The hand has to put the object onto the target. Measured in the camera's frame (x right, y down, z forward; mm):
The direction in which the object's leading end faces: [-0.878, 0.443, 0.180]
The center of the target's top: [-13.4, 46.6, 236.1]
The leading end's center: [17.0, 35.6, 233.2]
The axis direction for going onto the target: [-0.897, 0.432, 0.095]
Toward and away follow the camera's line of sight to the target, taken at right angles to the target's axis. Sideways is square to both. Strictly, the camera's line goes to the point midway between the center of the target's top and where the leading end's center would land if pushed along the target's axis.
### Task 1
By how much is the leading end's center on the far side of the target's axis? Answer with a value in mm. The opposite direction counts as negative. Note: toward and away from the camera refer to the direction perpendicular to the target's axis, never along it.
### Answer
0.7
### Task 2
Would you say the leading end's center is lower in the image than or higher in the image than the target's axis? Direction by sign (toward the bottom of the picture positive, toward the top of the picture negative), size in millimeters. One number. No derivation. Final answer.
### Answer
3.3
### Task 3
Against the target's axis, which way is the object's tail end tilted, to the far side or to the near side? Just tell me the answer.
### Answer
near side
